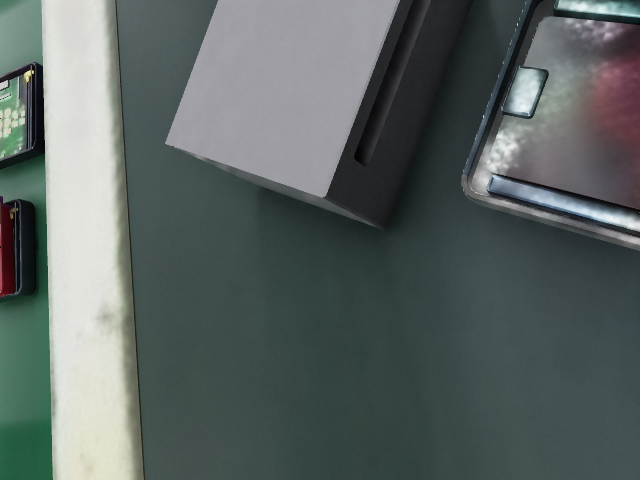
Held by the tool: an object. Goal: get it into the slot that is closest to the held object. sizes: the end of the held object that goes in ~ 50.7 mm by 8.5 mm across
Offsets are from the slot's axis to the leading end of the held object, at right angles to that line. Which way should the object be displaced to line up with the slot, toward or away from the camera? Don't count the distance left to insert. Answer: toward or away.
away
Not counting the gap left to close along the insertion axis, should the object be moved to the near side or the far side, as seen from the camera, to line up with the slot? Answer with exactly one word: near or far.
far
